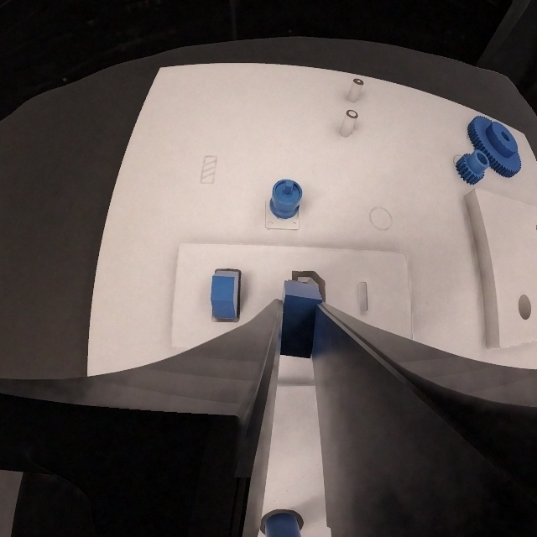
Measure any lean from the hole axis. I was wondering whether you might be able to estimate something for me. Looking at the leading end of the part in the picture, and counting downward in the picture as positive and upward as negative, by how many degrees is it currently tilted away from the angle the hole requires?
-28°
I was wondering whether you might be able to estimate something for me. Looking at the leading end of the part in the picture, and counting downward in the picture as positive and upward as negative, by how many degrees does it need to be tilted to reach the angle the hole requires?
+28°
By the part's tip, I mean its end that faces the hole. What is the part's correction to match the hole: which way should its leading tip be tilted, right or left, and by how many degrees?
Left, 5 degrees
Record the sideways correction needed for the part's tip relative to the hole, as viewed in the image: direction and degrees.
Left, 5°
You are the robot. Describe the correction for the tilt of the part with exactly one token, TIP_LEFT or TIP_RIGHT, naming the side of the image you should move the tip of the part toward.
TIP_LEFT
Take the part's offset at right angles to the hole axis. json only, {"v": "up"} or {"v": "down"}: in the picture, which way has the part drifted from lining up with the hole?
{"v": "down"}
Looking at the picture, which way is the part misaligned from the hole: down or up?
Down
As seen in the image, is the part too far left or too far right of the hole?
Too far left
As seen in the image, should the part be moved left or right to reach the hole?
Right
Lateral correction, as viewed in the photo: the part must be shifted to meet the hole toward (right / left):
Right
